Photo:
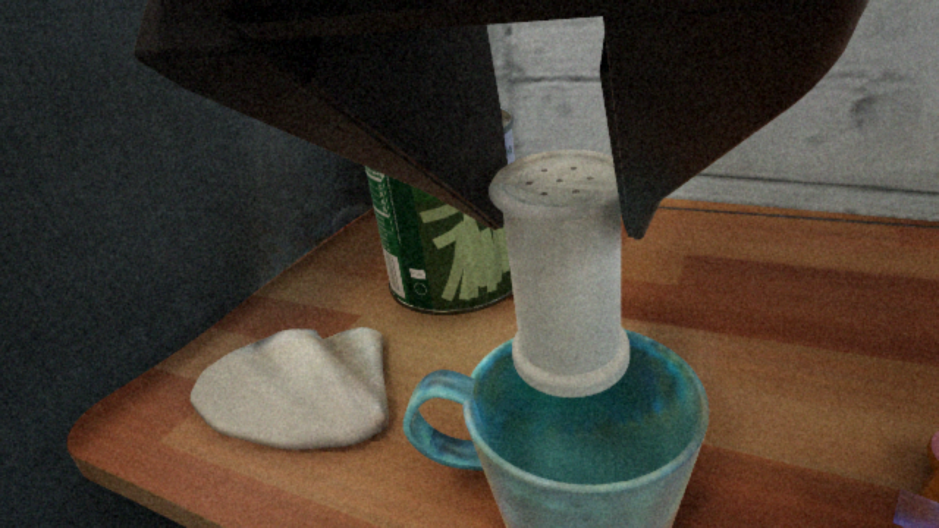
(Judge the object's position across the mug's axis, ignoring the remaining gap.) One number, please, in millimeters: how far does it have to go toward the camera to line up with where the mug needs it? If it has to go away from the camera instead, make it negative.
+9.1 mm
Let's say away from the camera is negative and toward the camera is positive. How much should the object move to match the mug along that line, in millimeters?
+9.1 mm
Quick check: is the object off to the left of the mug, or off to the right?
It's off to the left.
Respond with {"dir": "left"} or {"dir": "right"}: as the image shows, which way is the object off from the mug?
{"dir": "left"}
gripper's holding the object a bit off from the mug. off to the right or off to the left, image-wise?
to the left
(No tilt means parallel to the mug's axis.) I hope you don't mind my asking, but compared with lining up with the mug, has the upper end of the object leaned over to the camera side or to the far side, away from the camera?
Camera side
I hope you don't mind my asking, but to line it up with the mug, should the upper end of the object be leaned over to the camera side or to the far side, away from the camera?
Far side
